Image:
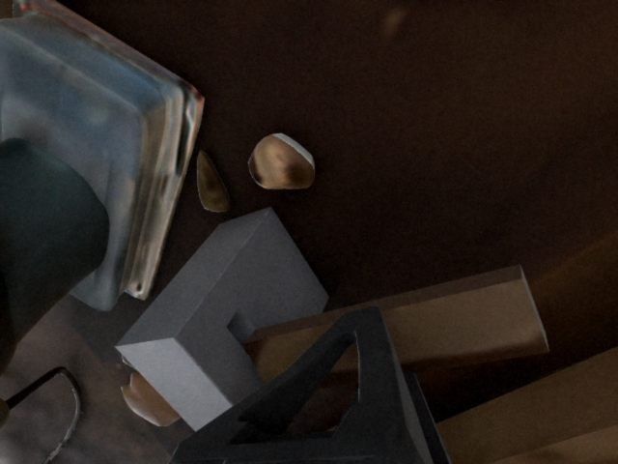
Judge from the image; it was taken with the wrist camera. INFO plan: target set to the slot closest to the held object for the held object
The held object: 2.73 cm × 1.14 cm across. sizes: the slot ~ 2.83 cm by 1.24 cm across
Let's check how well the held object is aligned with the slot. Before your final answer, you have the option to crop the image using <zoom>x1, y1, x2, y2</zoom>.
<zoom>160, 94, 530, 464</zoom>
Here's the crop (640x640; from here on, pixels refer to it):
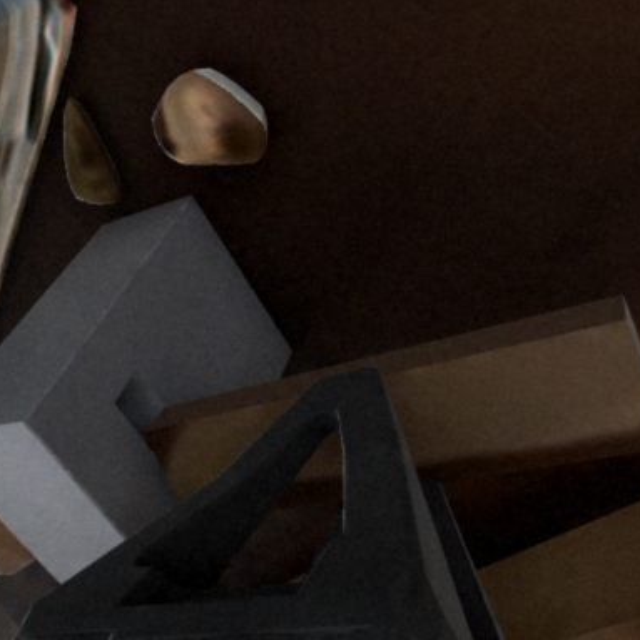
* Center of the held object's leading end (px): [177, 465]
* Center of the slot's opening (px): [155, 423]
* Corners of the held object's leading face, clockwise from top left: [164, 407], [208, 495], [190, 524], [143, 431]
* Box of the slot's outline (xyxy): [114, 368, 192, 478]
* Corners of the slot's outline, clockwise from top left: [136, 368], [192, 442], [173, 478], [114, 403]
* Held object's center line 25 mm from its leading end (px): [260, 448]
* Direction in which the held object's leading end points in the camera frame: [-0.84, 0.29, 0.45]
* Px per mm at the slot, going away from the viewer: 2.6
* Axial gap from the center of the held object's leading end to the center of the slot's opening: 6 mm
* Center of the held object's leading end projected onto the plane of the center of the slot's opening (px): [159, 466]
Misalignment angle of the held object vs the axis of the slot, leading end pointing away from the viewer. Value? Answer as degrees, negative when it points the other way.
-5
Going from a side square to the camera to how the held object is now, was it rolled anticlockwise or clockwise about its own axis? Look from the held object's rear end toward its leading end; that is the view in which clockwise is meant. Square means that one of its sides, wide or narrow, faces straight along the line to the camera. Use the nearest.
Anticlockwise
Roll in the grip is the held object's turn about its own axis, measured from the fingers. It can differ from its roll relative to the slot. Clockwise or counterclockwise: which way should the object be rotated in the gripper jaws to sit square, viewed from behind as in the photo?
Counterclockwise
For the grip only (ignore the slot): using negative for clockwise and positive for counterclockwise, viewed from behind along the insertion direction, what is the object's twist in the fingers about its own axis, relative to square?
-12°
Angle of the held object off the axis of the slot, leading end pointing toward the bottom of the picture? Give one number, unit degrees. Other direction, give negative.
+5
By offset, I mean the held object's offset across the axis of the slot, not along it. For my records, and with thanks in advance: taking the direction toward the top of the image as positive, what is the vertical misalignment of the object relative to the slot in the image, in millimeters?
-11 mm
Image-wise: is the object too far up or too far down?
Too far down
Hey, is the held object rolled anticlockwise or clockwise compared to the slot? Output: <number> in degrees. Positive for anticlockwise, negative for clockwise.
-14
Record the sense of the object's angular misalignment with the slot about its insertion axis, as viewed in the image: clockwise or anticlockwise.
clockwise
